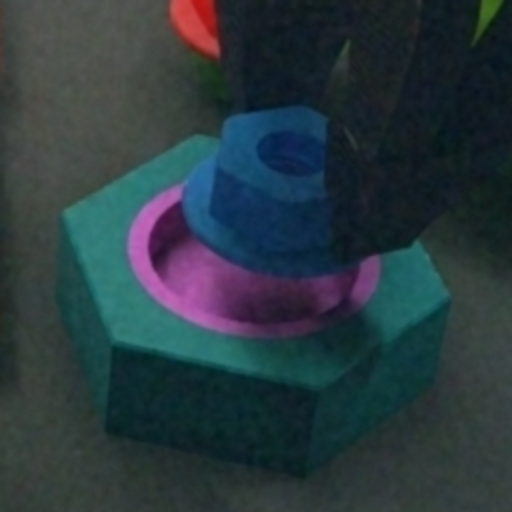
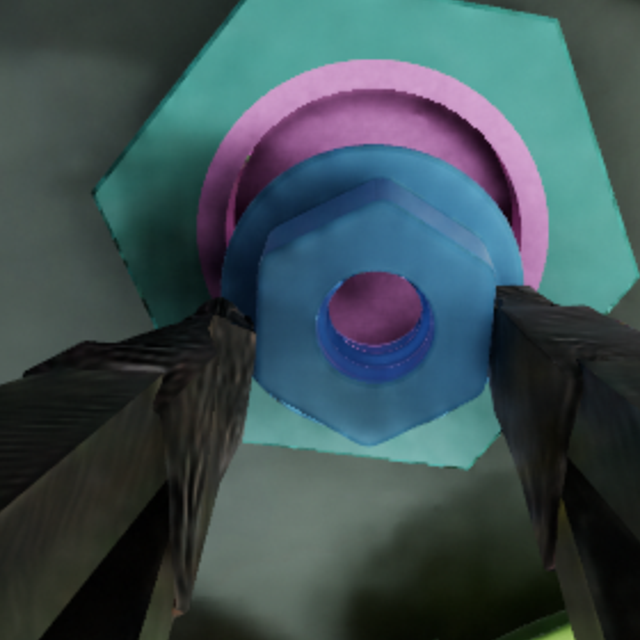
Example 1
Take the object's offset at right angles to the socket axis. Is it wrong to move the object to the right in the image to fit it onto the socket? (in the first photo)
Yes

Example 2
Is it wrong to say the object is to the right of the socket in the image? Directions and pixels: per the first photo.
No

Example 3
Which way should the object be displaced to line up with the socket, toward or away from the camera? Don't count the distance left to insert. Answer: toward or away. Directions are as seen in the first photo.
toward

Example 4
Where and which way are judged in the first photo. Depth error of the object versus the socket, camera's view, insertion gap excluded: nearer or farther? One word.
farther

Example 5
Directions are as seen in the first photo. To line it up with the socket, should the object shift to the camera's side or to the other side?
the camera's side
